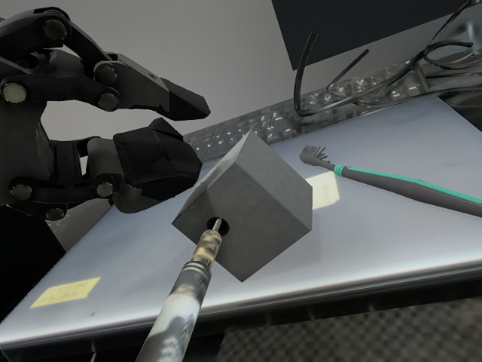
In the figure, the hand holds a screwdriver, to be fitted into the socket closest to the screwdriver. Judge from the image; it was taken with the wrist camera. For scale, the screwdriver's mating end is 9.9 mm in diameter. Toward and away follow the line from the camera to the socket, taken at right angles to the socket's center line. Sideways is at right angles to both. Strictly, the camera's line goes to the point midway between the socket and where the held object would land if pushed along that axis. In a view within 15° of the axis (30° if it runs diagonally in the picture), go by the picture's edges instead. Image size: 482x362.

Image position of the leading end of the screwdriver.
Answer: [220, 217]

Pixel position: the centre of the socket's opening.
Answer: [218, 226]

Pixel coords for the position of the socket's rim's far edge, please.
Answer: [214, 234]

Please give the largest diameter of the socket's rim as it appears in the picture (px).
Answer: 20 px

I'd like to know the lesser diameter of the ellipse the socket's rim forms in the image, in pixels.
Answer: 16 px

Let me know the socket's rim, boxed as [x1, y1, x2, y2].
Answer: [208, 218, 227, 235]

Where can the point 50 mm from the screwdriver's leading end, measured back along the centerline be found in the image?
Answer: [192, 282]

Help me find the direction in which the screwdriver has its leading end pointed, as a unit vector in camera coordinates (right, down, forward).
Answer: [0.18, -0.46, 0.87]

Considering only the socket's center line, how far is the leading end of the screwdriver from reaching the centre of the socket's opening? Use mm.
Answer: 3.9 mm

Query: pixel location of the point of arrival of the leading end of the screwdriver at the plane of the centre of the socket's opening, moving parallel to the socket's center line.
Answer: [222, 213]

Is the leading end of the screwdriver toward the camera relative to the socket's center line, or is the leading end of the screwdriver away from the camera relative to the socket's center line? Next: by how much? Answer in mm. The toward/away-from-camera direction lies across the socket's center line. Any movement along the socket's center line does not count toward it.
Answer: toward, 9.3 mm

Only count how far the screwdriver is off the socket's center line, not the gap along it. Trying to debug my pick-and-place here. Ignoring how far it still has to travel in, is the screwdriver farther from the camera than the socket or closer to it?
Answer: Closer

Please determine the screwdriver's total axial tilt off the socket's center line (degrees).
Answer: 1 degree
